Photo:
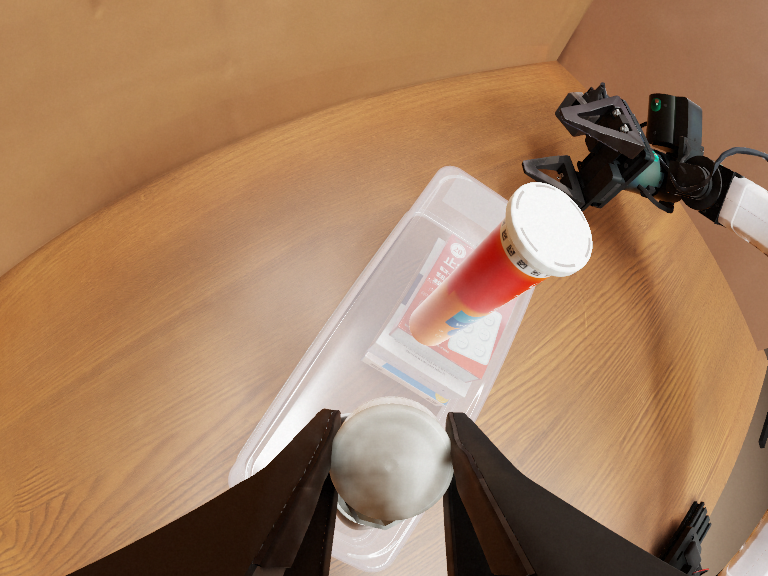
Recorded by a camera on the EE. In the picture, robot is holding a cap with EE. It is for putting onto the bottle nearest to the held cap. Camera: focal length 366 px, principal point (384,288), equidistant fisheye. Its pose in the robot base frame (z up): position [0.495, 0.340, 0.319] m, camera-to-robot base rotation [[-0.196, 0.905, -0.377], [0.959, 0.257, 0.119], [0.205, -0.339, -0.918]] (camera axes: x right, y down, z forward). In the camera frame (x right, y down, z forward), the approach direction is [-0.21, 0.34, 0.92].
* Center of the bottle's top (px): (382,493)
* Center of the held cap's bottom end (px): (391,450)
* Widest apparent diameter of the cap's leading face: 111 px
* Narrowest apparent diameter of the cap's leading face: 104 px
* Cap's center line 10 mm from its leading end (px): (391,459)
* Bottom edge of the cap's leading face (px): (391,501)
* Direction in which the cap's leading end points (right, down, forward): [0.02, 0.21, 0.98]
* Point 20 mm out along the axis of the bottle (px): (399,508)
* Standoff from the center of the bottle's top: 13 mm
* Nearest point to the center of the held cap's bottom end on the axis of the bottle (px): (392,502)
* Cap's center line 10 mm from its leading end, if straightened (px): (400,454)
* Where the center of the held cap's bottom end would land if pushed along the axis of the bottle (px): (381,446)
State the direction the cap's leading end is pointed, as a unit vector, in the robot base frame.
[-0.18, 0.19, -0.96]
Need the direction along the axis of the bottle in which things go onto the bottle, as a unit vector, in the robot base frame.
[0.00, 0.00, -1.00]
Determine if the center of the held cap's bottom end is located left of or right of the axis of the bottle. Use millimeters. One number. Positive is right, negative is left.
0
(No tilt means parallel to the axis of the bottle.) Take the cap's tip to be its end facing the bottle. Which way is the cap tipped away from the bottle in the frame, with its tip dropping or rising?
rising
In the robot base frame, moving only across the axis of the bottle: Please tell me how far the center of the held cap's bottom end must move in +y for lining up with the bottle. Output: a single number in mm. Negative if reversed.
3
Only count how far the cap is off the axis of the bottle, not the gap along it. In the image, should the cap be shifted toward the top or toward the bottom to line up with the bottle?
Toward the bottom
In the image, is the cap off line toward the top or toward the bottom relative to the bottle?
Toward the top
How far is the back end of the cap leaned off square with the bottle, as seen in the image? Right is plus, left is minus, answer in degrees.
-13°
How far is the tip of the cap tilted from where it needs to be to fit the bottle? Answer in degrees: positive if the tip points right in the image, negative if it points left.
+13°
